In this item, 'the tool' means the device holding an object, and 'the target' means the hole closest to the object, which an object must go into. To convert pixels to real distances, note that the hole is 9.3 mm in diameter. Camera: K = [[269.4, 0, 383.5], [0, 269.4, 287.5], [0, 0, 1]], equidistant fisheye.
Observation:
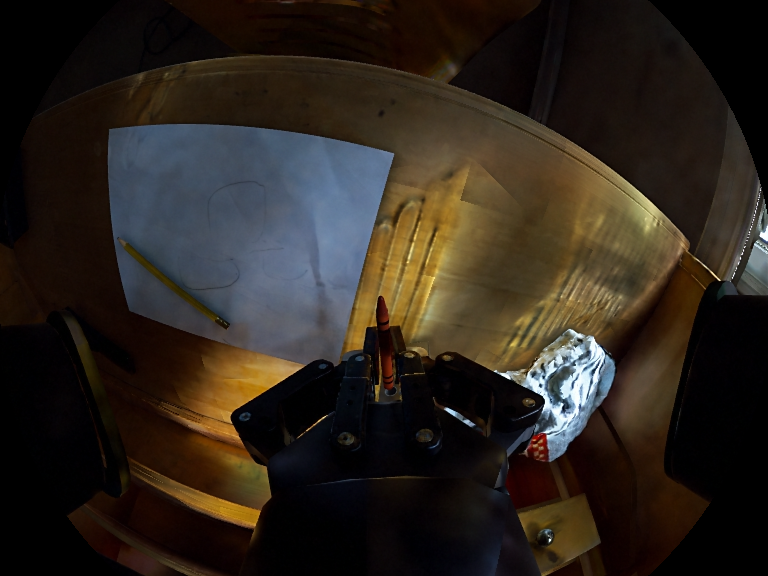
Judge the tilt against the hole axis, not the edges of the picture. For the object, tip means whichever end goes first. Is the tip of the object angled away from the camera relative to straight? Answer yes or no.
yes
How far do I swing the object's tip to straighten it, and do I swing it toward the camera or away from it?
3°, toward the camera
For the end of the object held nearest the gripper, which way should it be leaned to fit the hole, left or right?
left
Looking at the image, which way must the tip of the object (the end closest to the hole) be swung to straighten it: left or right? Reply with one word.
right
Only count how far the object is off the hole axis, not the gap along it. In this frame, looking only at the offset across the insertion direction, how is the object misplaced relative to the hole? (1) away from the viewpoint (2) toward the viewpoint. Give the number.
2
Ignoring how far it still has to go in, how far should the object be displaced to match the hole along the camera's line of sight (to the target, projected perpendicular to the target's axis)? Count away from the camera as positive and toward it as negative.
+1.7 mm
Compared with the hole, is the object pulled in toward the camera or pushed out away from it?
Pulled in
